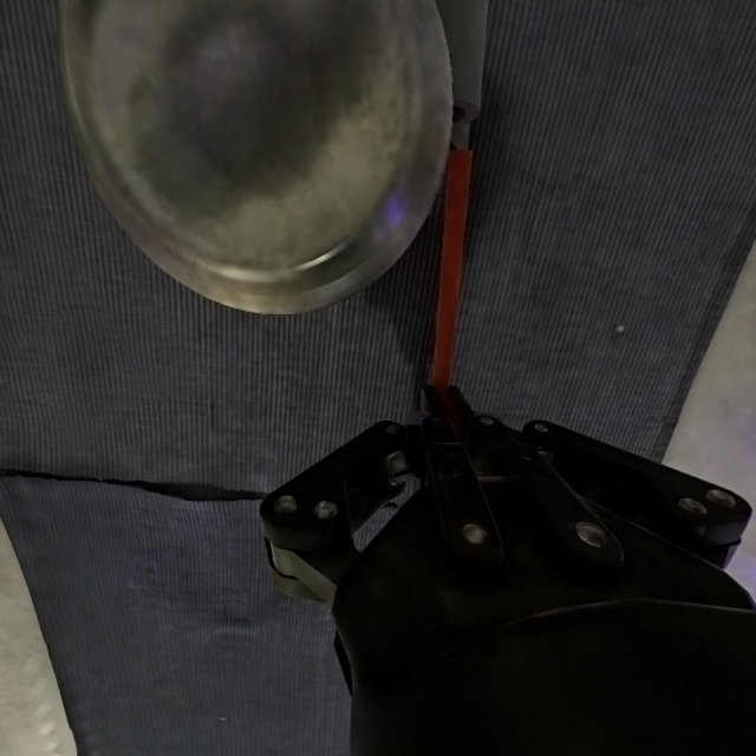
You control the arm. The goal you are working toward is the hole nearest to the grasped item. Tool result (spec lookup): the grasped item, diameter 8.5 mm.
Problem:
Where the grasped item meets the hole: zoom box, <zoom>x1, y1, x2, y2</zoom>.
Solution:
<zoom>360, 100, 540, 280</zoom>
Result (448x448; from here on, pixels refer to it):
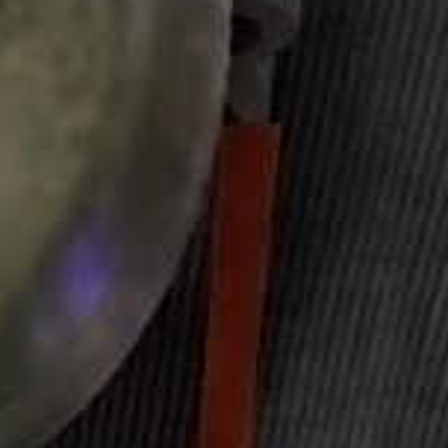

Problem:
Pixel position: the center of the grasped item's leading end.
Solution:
(251, 129)

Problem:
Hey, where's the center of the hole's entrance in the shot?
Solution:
(216, 38)

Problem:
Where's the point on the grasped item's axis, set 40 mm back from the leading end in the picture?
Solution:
(227, 403)

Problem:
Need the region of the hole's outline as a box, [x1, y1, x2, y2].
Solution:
[168, 14, 265, 59]

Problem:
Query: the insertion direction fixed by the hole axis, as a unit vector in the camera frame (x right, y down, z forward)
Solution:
[0.00, -0.95, -0.31]

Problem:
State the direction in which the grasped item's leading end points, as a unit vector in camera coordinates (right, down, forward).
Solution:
[0.00, -0.91, -0.41]

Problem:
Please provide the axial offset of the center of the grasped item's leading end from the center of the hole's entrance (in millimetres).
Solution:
11.4 mm

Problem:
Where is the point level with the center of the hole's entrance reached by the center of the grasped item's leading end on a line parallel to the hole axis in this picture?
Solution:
(257, 40)

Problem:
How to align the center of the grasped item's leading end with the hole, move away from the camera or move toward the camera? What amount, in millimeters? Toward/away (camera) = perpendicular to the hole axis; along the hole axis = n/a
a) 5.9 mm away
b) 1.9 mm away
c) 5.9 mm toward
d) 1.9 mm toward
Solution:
d

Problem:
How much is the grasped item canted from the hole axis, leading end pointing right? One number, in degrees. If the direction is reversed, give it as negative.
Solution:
1.3

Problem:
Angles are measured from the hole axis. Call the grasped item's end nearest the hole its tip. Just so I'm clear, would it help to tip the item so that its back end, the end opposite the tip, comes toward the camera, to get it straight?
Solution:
Yes

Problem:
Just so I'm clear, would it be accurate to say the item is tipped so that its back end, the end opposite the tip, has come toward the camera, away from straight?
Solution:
No
